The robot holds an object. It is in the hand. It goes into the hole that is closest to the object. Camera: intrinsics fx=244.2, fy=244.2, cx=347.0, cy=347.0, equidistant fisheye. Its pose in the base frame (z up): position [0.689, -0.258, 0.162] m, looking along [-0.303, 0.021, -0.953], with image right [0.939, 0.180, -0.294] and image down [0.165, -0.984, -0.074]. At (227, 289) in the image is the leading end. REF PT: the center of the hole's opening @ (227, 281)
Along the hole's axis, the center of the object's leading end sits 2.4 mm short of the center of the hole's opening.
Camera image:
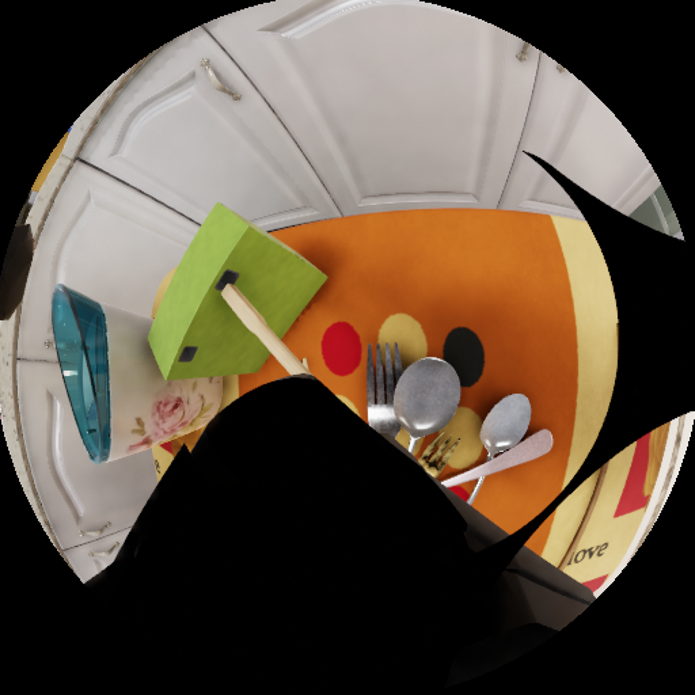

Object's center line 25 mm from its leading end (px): (253, 320)
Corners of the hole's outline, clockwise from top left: (226, 270), (238, 274), (228, 291), (215, 288)
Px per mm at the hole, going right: 2.1
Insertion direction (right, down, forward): [-0.70, -0.66, 0.27]
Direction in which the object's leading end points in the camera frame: [-0.70, -0.66, 0.26]
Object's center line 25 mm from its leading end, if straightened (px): (253, 320)
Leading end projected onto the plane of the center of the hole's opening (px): (225, 286)
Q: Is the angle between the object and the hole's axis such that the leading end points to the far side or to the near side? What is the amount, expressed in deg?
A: 0 degrees
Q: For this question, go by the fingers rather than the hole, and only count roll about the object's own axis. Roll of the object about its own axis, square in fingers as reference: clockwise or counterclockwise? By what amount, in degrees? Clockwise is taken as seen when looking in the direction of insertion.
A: Can't tell exactly from this view: probably between 1 degree clockwise and 30 degrees counterclockwise. I'd look again from closer, or from another side.
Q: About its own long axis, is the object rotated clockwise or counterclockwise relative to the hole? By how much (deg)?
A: Hard to tell from this view: somewhere between 5 degrees clockwise and 26 degrees counterclockwise. I'd look again from closer, or from another side.
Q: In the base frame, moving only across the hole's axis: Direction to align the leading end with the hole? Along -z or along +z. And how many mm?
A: +z, 0.9 mm
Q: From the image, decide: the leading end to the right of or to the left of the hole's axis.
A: Left
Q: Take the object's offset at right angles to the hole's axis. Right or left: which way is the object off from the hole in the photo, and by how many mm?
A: Left, 2.4 mm
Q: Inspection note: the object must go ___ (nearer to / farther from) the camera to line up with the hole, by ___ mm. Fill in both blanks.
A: Nearer to, 1.8 mm
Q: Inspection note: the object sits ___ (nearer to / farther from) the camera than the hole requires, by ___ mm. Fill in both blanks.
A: Farther from, 1.8 mm
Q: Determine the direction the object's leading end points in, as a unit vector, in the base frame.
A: [-0.85, 0.53, 0.01]
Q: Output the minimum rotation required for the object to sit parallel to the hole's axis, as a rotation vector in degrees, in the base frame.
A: [0, 0, 0]
